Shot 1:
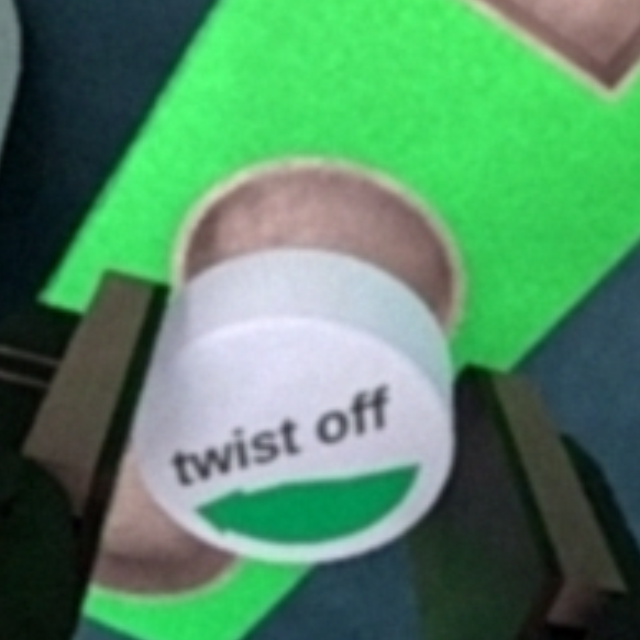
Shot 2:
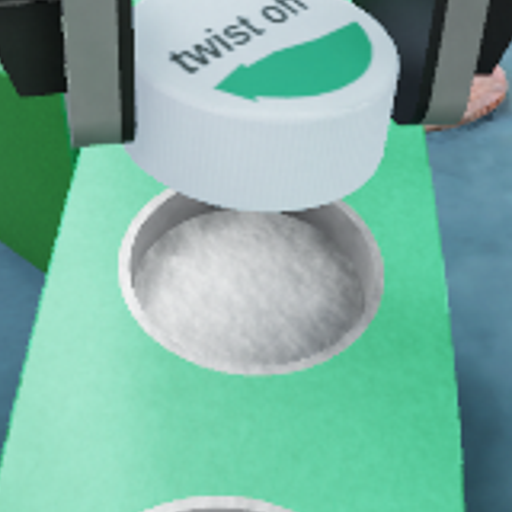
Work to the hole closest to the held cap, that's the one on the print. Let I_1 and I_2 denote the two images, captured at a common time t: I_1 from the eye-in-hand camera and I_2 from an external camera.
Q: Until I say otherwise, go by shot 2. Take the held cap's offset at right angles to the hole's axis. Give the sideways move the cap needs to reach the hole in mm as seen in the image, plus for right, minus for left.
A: +1.5 mm
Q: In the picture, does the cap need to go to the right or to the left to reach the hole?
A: It needs to go to the right.
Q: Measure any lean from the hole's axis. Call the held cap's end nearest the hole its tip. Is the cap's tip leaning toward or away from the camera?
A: It's leaning toward the camera.
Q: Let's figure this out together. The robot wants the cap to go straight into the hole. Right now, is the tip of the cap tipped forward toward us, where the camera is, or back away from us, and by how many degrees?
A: Forward toward us, 4 degrees.
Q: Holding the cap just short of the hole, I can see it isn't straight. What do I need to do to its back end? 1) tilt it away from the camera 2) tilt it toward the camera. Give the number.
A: 2
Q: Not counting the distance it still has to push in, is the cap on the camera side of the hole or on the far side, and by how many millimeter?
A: On the far side, 3.3 mm.
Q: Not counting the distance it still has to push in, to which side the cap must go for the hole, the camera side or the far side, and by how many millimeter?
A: To the camera side, 3.3 mm.
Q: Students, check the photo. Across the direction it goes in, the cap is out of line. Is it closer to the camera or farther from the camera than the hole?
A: Farther
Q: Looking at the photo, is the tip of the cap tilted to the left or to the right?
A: To the left.
